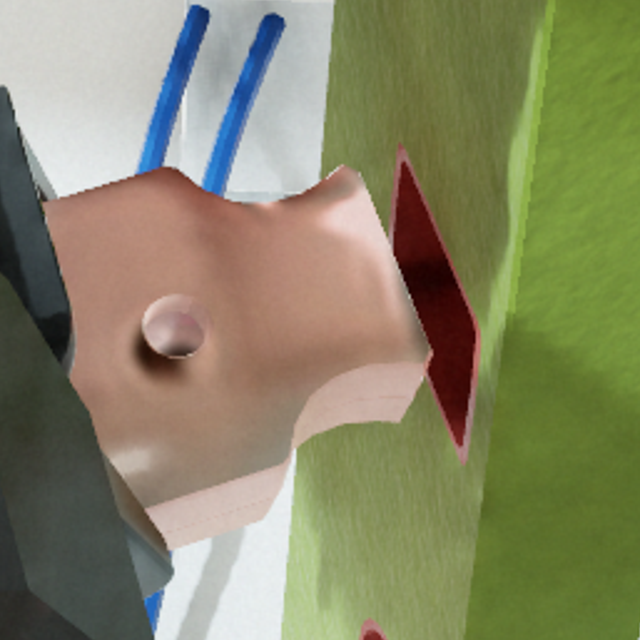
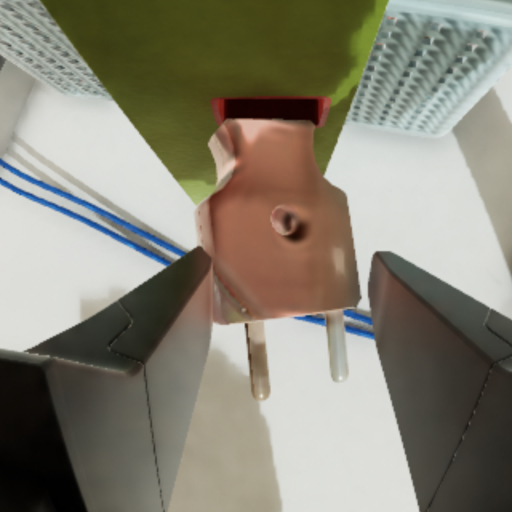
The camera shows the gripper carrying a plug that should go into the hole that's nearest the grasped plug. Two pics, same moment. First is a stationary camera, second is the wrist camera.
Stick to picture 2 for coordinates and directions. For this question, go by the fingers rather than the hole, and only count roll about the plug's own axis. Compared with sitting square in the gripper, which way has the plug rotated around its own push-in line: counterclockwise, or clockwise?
It has rotated clockwise, by 17 degrees.
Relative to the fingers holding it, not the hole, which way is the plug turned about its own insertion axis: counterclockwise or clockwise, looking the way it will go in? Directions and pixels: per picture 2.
Clockwise
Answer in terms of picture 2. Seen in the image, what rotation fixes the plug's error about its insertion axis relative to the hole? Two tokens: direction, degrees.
anticlockwise 20
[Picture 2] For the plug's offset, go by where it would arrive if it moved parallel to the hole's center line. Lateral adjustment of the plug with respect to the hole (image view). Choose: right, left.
Right
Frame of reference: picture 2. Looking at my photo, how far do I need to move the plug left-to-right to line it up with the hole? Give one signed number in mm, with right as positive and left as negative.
+3 mm
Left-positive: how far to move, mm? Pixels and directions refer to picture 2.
-3 mm
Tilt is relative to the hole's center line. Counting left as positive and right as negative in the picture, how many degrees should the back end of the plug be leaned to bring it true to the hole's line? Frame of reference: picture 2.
7°
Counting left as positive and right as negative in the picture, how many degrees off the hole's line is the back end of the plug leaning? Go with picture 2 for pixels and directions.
-7°
